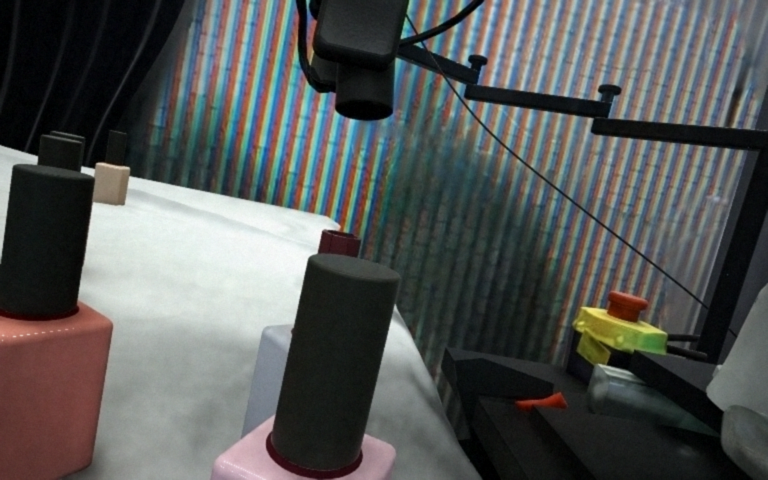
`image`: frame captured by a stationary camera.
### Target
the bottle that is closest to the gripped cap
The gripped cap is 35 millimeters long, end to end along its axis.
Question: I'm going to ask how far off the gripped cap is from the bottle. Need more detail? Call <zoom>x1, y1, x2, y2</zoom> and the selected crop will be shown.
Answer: <zoom>190, 0, 470, 280</zoom>
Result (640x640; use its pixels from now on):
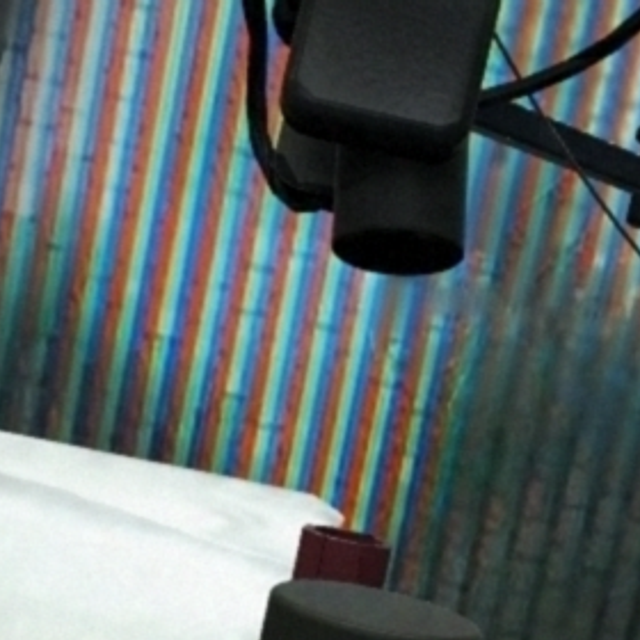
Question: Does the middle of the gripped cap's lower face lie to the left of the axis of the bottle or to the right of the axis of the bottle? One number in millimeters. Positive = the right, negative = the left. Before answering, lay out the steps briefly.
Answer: Leading end at (397, 254), bottle at (349, 536)
Gap along the axis ≈ 36.6 mm
Pushed straight on, it lands at (337, 534)
Its miss has a component of 11.5 px to the left
Scale that way ≈ 7.65 px/mm
Offset = 11.5 / 7.65 = 1.5 mm
Final answer: -1.5
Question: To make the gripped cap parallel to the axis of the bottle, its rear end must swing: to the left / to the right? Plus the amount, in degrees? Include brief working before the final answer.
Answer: Leading end at (397, 254)
10 mm back along its center line: (401, 178)
If it were straight, that would be at (415, 174)
The difference has a component of 12.7 px to the left
At about 7.96 px/mm, that's 12.7 / 7.96 = 1.6 mm
Its rear end leans asin(1.6 / 10) = 9° that way, so its leading end points to the right
Final answer: right, 9°
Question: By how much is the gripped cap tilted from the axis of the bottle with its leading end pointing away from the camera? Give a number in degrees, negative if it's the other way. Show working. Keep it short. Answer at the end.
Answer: If it were straight, the gripped cap would be seen about 97° from end-on
It's seen about 109° from end-on
Its rear end leans 109 - 97 = 12° further from the camera, so its leading end points nearer to the camera
Final answer: -12
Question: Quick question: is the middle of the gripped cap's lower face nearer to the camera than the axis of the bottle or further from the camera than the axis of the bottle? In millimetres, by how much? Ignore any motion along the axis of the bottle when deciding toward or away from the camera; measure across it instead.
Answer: Can't tell exactly from this view: probably between 9.0 mm nearer and 1.0 mm further. I'd look again from closer, or from another side.
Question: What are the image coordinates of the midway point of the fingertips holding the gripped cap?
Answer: (367, 170)
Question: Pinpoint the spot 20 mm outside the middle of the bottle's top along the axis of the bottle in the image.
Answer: (381, 386)
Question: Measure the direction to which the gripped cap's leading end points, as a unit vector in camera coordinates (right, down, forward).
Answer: [-0.04, 1.00, -0.08]
